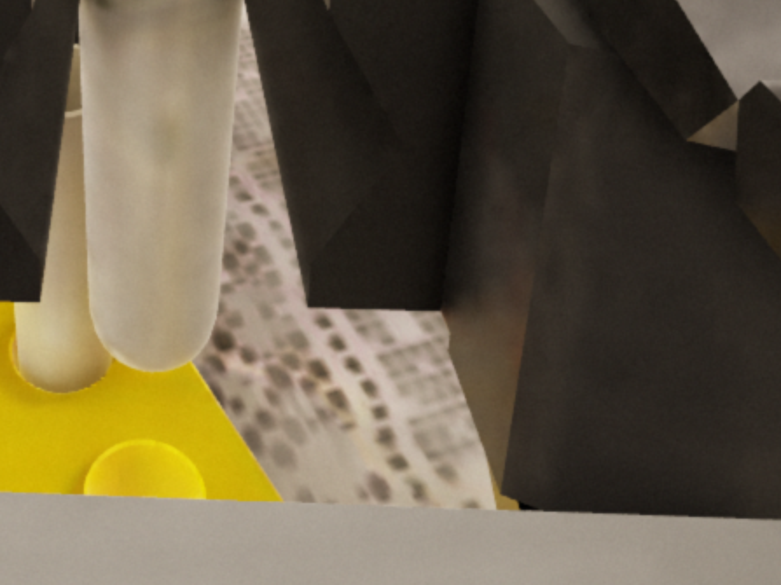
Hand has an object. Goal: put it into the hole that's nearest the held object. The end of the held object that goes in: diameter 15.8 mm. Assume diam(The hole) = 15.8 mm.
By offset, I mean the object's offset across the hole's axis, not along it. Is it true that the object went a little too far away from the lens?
Yes
